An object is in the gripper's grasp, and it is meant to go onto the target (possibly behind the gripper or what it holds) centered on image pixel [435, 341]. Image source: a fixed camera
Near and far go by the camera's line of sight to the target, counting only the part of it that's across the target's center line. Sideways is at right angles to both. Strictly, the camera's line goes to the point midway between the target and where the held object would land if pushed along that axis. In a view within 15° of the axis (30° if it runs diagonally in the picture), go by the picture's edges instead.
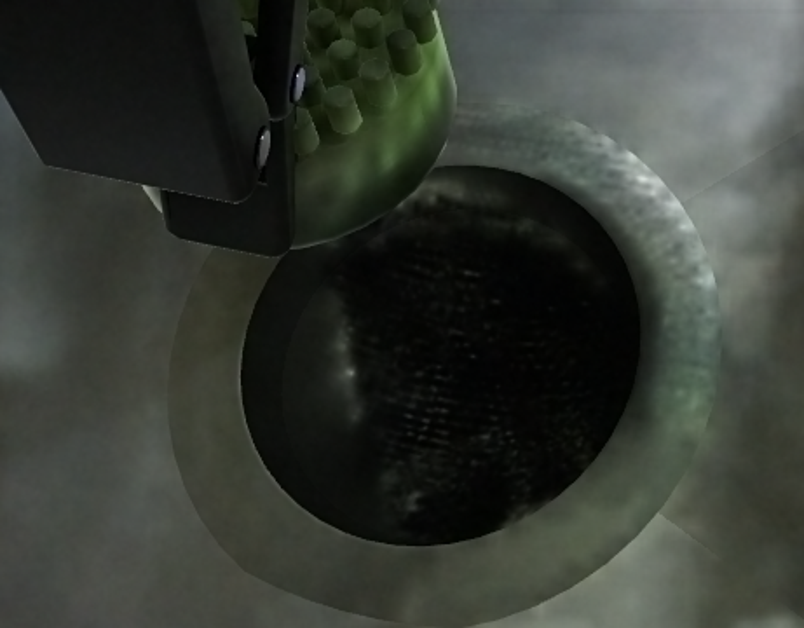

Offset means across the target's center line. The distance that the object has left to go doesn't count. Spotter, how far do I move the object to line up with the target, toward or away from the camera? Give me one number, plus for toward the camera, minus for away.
+38 mm

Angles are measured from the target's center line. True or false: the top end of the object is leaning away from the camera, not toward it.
True

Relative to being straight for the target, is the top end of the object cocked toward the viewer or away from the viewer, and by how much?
Away from the viewer, 7.2°

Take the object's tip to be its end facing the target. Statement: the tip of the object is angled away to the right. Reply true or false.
false

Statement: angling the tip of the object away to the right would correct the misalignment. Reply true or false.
true
